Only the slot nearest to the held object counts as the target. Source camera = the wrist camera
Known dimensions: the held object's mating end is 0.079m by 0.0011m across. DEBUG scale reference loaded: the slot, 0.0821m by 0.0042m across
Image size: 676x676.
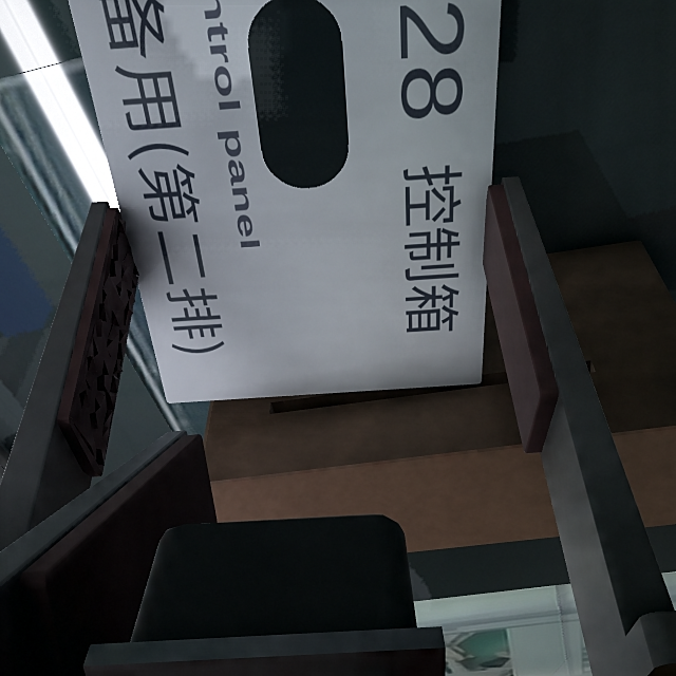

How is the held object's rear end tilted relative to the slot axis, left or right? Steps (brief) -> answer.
Leading end at (323, 393)
50 mm back along its center line: (306, 210)
If it were straight, that would be at (277, 225)
The difference has a component of 30.1 px right
At about 4.71 px/mm, that's 30.1 / 4.71 = 6.4 mm
Its rear end leans asin(6.4 / 50) = 7° that way, so its leading end points left
Answer: right
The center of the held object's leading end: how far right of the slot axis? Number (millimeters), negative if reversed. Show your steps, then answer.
Leading end at (323, 393), slot at (427, 387)
Gap along the axis ≈ 4.9 mm
Pushed straight in, it lands at (327, 406)
Its miss has a component of 102.2 px left
Scale that way ≈ 3.94 px/mm
Offset = 102.2 / 3.94 = 25.9 mm
Answer: -25.9
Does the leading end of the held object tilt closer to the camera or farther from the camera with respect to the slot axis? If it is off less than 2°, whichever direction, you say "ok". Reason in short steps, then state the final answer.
If it were straight, the held object would be seen about 47° from end-on
It's seen about 52° from end-on
Its rear end leans 52 - 47 = 5° farther from the camera, so its leading end points closer to the camera
Answer: closer
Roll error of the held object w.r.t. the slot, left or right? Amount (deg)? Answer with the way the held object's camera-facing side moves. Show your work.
Across its leading end, its midline runs from (167, 402) to (481, 383)
Matched to the slot, that would run from (168, 399) to (481, 386)
So it's rolled about 2° right
Answer: right, 2°
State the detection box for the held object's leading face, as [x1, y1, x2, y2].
[167, 383, 480, 403]
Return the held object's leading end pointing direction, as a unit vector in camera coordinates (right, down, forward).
[0.06, 0.82, 0.56]
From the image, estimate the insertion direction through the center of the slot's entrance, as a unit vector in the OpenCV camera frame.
[0.18, 0.75, 0.64]
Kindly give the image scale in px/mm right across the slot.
4.0
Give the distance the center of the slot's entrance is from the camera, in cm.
19.5 cm
